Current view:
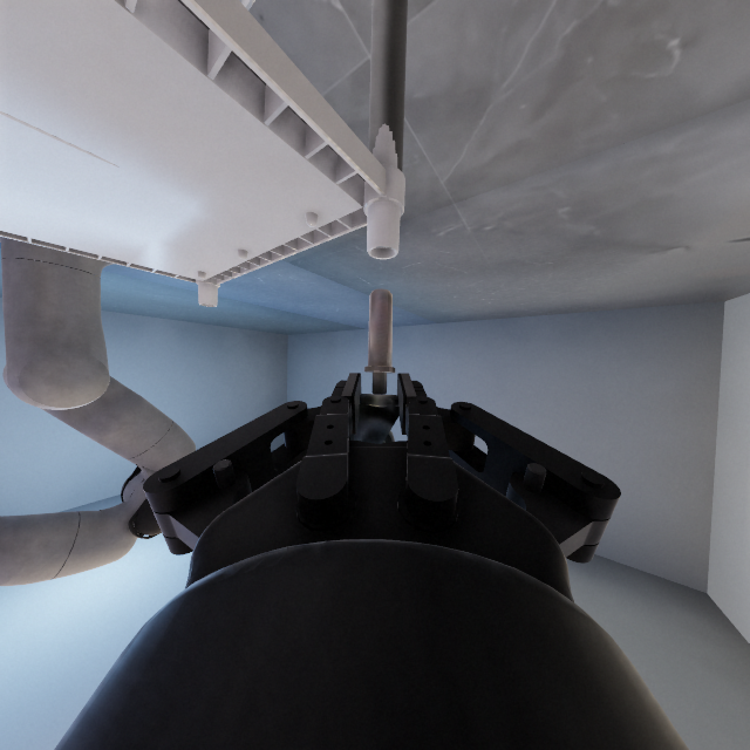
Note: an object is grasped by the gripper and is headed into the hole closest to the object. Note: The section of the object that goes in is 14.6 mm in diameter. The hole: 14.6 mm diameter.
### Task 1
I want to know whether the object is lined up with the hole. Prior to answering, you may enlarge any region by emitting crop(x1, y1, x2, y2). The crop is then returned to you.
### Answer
crop(280, 200, 480, 400)
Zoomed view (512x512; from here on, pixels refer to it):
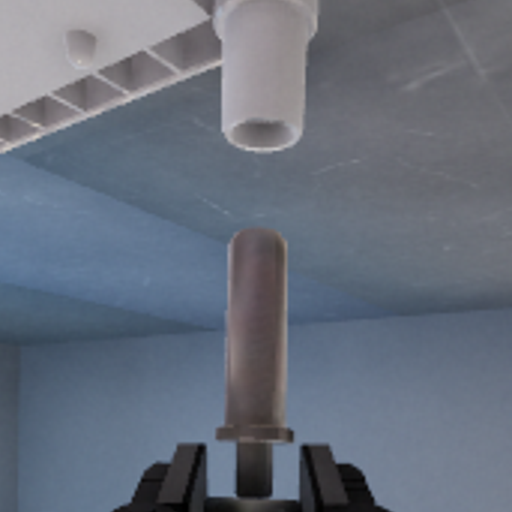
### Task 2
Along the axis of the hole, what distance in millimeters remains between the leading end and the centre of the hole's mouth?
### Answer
26 mm
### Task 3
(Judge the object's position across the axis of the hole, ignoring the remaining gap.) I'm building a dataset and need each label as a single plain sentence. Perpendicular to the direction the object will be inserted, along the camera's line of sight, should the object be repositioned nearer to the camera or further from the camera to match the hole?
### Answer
It should be repositioned further from the camera.
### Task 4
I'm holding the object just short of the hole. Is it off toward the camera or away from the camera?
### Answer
It's off toward the camera.
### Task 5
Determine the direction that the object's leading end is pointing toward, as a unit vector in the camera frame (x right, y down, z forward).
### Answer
[0.04, -1.00, 0.05]
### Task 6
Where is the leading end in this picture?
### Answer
[258, 236]
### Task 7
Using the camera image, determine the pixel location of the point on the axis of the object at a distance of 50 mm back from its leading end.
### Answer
[251, 438]
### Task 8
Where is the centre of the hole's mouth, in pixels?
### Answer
[262, 135]
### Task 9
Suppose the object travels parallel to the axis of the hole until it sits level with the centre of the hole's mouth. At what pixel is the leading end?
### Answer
[261, 129]
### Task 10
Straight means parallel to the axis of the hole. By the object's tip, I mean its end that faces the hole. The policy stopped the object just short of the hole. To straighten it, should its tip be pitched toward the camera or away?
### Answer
Its tip should be pitched toward the camera.
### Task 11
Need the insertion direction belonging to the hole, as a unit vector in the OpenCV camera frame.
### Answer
[0.03, -1.00, -0.04]
